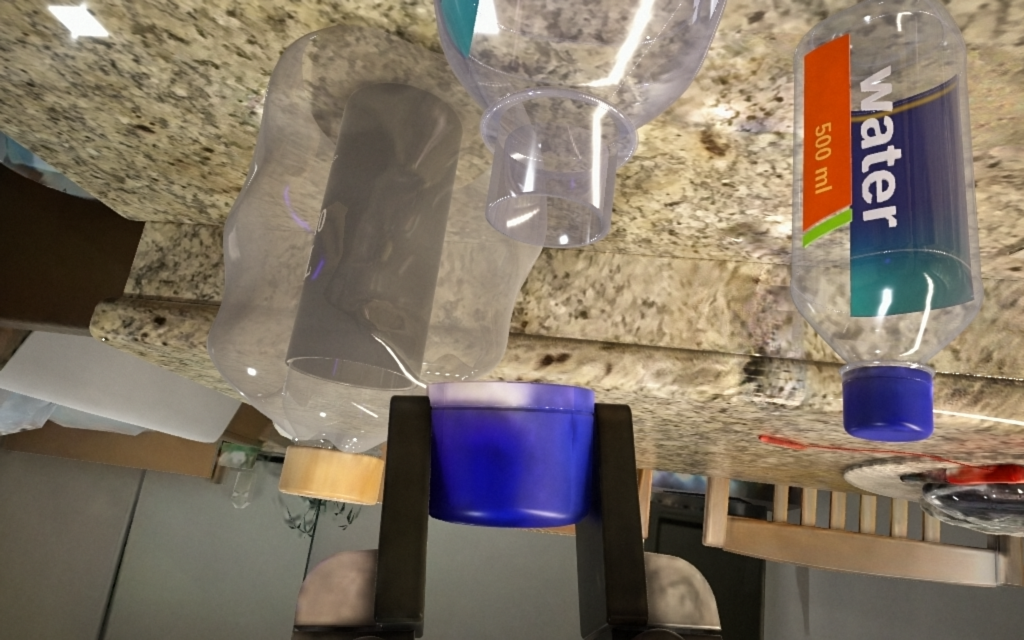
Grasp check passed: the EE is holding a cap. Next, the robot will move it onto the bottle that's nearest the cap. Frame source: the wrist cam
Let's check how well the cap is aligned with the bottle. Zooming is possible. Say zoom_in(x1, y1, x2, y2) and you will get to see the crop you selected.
zoom_in(280, 40, 780, 540)
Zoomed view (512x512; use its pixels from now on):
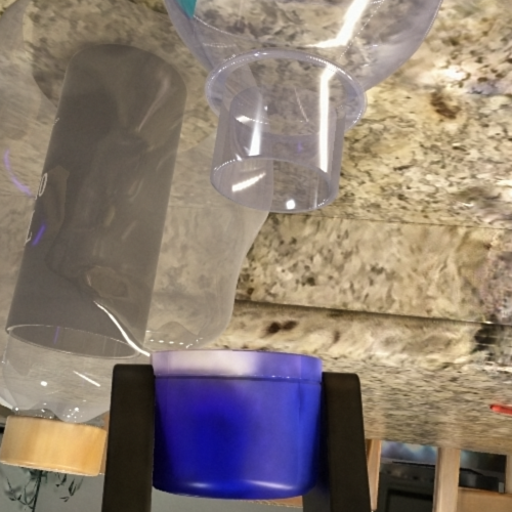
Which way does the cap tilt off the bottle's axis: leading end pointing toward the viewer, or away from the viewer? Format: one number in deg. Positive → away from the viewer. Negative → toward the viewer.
-7
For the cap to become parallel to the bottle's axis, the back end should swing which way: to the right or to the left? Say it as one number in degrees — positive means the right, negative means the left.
-6
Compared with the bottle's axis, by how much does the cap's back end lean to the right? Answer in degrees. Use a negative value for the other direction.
6
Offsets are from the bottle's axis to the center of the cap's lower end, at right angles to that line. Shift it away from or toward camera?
Away
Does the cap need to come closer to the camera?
No.
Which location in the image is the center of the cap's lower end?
(235, 356)
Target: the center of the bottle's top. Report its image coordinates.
(273, 186)
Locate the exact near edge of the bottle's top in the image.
(278, 155)
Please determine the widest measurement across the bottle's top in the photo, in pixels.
130 px
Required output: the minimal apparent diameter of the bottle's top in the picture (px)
57 px
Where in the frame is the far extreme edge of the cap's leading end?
(234, 363)
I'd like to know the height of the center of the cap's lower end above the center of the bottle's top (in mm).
35.0 mm
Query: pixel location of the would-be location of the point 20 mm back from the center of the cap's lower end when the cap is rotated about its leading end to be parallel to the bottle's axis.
(220, 471)
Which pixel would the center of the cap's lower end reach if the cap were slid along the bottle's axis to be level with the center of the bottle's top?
(259, 180)
